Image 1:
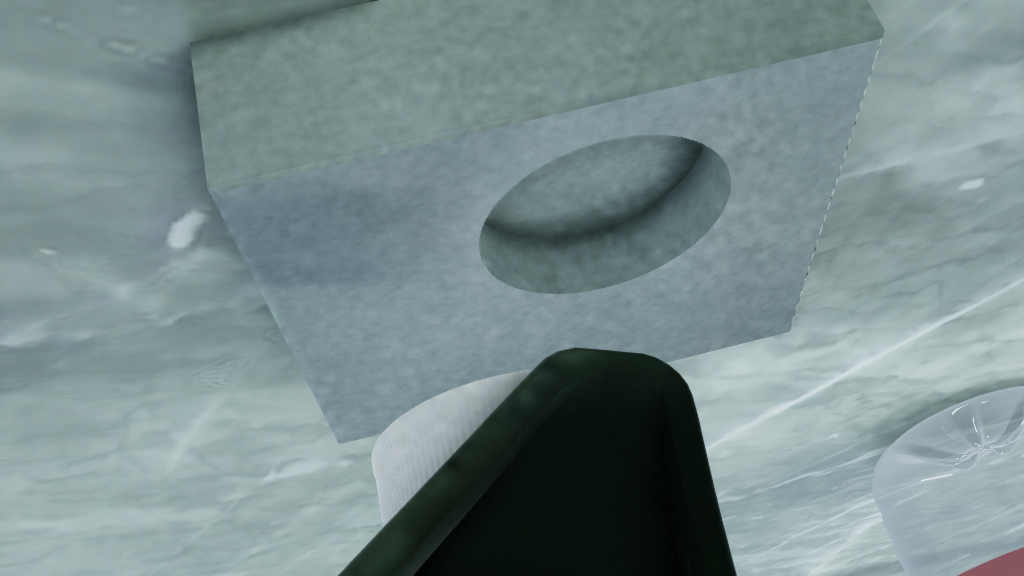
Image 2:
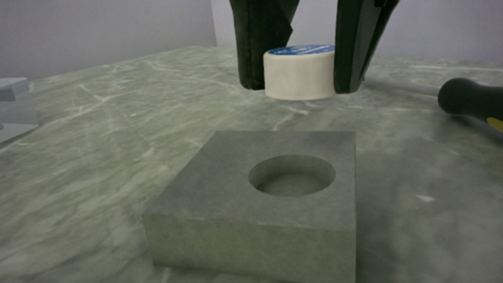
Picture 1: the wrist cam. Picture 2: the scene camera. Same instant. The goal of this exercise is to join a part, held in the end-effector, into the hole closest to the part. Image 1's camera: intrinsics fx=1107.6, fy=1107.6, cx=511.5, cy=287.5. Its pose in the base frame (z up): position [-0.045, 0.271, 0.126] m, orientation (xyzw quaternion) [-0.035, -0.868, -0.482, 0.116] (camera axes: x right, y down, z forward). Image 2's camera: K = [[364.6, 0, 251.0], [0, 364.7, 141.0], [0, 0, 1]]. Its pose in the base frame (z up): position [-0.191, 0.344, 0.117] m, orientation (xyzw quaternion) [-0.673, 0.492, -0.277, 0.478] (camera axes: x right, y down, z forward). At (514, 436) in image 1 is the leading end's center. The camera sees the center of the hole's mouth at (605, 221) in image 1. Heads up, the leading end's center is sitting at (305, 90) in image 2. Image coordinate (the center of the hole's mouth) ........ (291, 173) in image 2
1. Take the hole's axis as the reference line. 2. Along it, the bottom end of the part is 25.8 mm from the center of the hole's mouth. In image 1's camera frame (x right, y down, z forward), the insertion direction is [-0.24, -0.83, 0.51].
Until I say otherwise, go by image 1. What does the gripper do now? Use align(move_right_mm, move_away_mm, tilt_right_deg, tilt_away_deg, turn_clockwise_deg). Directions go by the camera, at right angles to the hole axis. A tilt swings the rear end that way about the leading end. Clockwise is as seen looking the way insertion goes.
align(16.9, 5.9, 2, 0, 0)
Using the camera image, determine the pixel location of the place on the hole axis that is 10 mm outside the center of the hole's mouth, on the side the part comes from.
(630, 290)
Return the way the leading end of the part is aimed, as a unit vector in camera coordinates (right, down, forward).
[-0.19, -0.84, 0.51]
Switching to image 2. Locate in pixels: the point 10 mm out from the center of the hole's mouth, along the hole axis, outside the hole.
(289, 148)
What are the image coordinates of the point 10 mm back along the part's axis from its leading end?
(304, 63)
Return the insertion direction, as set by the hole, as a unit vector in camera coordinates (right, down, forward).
[0.10, 0.92, 0.39]
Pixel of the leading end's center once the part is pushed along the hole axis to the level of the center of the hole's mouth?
(307, 152)
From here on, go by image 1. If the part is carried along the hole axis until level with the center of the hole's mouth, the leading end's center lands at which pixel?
(461, 237)
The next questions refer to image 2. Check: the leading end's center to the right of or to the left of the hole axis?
Right
